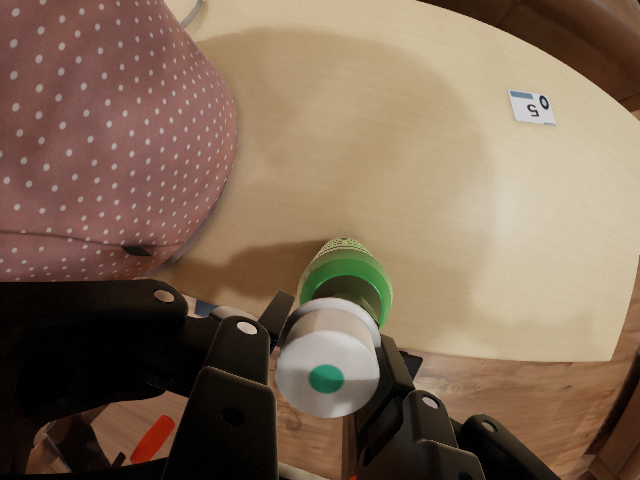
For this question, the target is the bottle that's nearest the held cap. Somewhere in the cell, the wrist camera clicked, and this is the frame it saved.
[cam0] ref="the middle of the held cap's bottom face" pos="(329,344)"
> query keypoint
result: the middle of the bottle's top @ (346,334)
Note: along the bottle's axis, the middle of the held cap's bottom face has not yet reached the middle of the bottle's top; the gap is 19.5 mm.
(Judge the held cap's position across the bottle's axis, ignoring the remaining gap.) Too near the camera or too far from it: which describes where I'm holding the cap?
Too near the camera.
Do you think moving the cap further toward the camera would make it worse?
Yes
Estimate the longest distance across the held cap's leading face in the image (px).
100 px
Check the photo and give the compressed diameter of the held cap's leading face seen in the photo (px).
89 px
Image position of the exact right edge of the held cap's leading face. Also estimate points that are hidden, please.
(380,345)
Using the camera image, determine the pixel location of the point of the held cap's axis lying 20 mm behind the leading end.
(326,373)
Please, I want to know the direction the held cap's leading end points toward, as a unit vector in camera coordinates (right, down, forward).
[0.08, -0.06, 0.99]
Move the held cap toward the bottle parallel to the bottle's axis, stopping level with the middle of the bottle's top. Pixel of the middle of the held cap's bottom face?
(332,325)
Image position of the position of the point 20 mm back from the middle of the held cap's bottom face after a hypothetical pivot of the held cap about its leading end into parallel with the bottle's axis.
(326,372)
